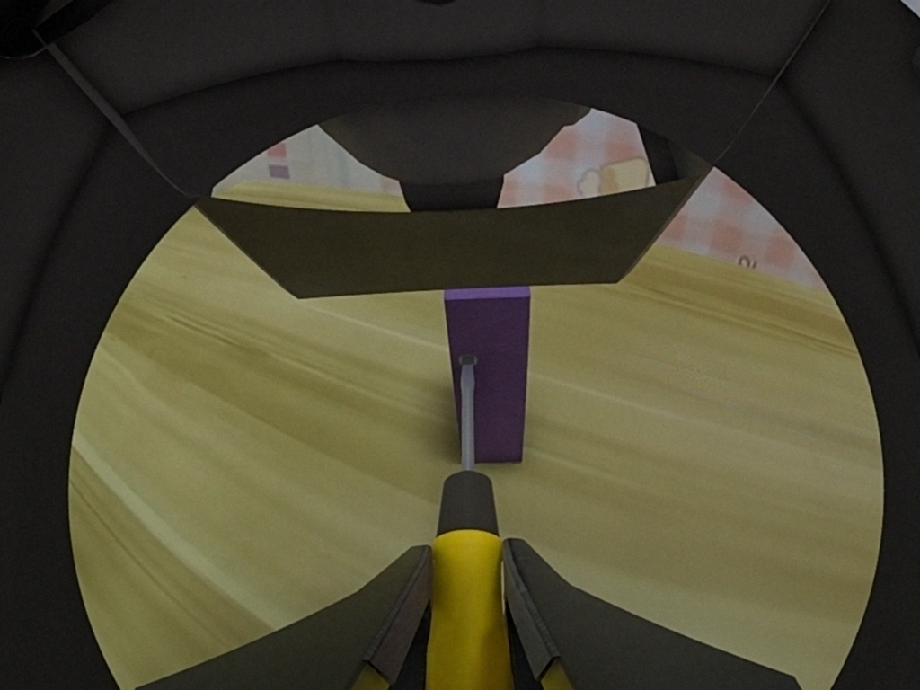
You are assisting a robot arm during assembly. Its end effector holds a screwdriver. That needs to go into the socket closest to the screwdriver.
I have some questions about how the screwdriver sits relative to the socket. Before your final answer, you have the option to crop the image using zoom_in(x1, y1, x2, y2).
zoom_in(400, 310, 520, 430)
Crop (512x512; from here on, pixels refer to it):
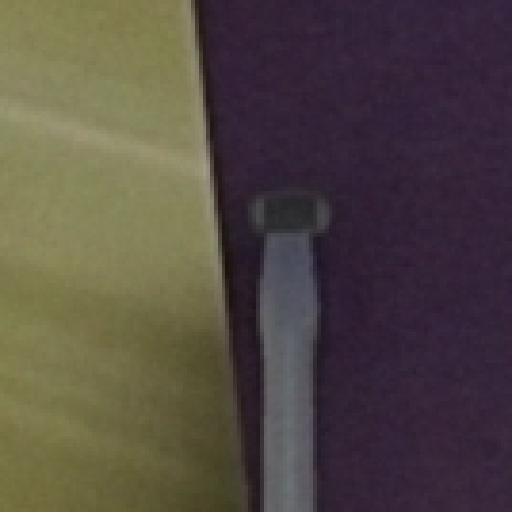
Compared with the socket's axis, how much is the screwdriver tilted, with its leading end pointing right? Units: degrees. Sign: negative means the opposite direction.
-0.7
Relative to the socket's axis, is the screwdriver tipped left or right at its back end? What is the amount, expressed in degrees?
Right, 0.7 degrees
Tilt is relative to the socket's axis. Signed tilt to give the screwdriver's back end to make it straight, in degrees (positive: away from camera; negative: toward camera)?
+1.7°
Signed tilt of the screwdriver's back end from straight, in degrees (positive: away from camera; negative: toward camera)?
-1.7°
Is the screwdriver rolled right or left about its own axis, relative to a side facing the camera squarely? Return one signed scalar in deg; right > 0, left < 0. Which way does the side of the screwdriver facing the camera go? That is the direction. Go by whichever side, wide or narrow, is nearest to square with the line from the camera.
-1.8
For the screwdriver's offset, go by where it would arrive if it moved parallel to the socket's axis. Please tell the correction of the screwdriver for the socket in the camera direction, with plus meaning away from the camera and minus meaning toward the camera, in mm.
+4 mm
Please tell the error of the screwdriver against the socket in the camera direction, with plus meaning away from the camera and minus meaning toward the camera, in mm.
-4 mm
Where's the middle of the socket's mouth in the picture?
(288, 214)
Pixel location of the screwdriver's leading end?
(288, 236)
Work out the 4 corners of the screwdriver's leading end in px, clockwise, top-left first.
(265, 231), (311, 230), (311, 240), (265, 241)
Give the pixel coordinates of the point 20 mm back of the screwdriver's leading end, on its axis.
(289, 426)
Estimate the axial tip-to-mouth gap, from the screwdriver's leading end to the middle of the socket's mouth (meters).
0.006 m
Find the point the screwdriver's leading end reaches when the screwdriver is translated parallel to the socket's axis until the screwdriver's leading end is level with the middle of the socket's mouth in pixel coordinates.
(289, 181)
